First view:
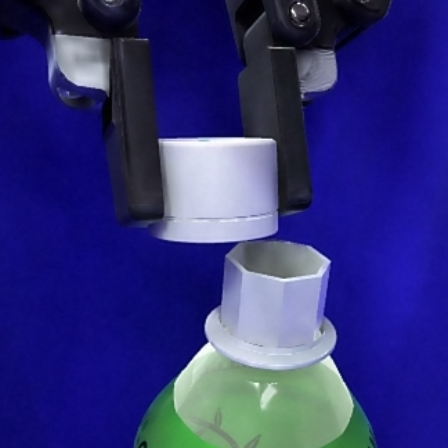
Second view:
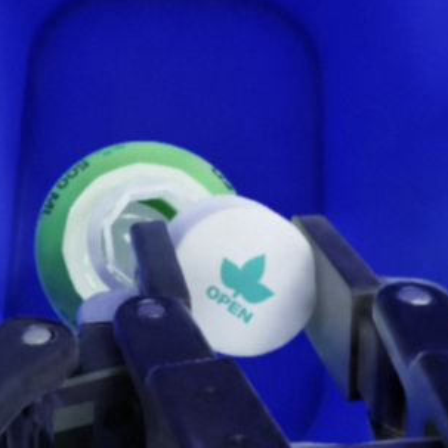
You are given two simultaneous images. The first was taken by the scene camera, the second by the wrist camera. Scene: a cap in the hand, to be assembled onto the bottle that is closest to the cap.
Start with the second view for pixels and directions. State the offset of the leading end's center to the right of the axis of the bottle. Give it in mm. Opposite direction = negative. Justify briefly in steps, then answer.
Leading end at [223, 261], bottle at [155, 235]
Gap along the axis ≈ 5.3 mm
Pushed straight on, it lands at [220, 262]
Its miss has a component of 63.5 px right
Scale that way ≈ 4.41 px/mm
Offset = 63.5 / 4.41 = 14.4 mm
=> 14.4
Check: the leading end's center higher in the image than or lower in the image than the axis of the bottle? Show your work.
Leading end at [223, 261], bottle at [155, 235]
Gap along the axis ≈ 5.3 mm
Pushed straight on, it lands at [220, 262]
Its miss has a component of 26.9 px toward the bottom of the picture
Scale that way ≈ 4.42 px/mm
Offset = 26.9 / 4.42 = 6.1 mm
=> Lower
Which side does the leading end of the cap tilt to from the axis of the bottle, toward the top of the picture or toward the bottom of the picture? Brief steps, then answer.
Leading end at [223, 261]
20 mm back along its center line: [243, 281]
If it were straight, that would be at [239, 259]
The difference has a component of 21.7 px toward the bottom of the picture
At about 5.2 px/mm, that's 21.7 / 5.2 = 4.2 mm
Its tail end leans asin(4.2 / 20) = 12° that way, so its leading end points toward the top of the picture
=> Up
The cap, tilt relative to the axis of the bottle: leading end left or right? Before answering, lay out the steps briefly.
Leading end at [223, 261]
20 mm back along its center line: [243, 281]
If it were straight, that would be at [239, 259]
The difference has a component of 3.1 px right
At about 5.17 px/mm, that's 3.1 / 5.17 = 0.6 mm
Its tail end leans asin(0.6 / 20) = 2° that way, so its leading end points left
=> Left
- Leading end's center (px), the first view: [213, 230]
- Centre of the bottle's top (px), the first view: [279, 258]
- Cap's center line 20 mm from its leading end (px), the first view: [211, 143]
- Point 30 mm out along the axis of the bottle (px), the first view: [292, 132]
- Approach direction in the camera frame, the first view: [-0.11, 0.93, 0.34]
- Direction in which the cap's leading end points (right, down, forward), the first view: [0.00, 0.99, 0.17]
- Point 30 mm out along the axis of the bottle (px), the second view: [167, 227]
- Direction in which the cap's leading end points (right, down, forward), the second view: [0.01, -0.02, 1.00]
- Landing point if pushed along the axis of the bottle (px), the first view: [212, 251]
